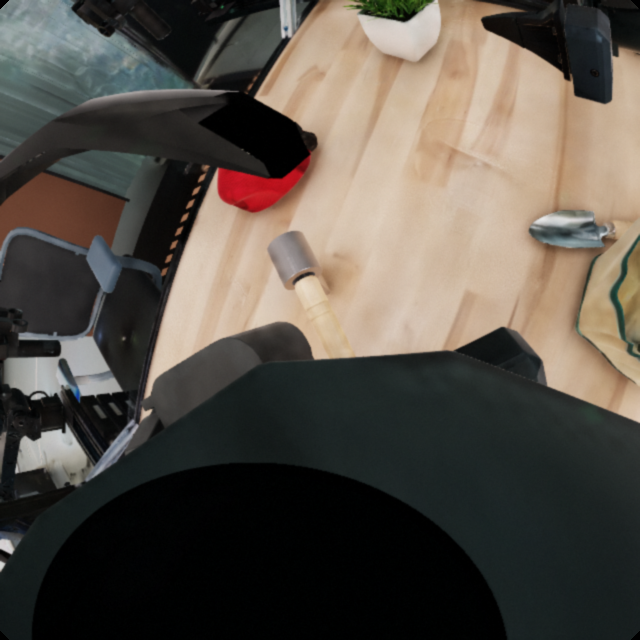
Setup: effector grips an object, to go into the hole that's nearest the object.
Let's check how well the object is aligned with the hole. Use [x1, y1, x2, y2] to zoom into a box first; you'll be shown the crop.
[240, 230, 390, 380]
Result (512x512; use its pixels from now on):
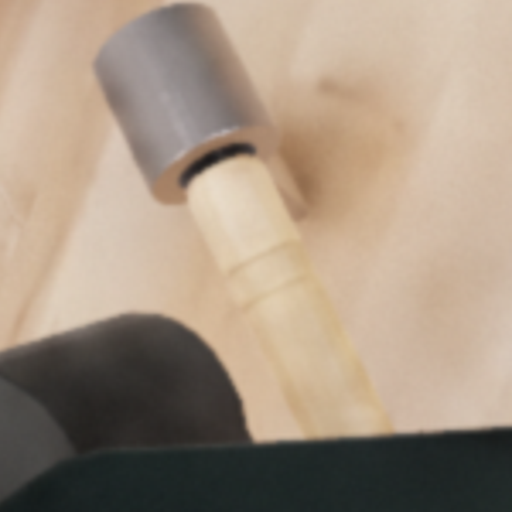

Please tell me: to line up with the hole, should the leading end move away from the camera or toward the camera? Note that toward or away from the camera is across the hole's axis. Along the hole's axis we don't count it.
away

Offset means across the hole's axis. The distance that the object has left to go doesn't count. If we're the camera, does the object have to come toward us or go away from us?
away from us

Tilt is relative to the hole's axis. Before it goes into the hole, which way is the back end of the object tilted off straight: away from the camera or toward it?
The back end is tilted 11° away from the camera.

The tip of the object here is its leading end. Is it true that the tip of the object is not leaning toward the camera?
No

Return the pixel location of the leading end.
[217, 167]

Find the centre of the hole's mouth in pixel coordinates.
[217, 166]

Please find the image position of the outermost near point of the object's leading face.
[214, 161]

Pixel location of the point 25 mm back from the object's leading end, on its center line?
[274, 281]

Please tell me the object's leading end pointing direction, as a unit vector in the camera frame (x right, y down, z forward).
[-0.45, -0.89, 0.04]

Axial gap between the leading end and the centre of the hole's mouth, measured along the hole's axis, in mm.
5.2 mm

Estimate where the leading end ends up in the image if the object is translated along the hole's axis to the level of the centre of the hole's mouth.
[206, 145]

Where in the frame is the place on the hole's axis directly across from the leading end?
[227, 187]
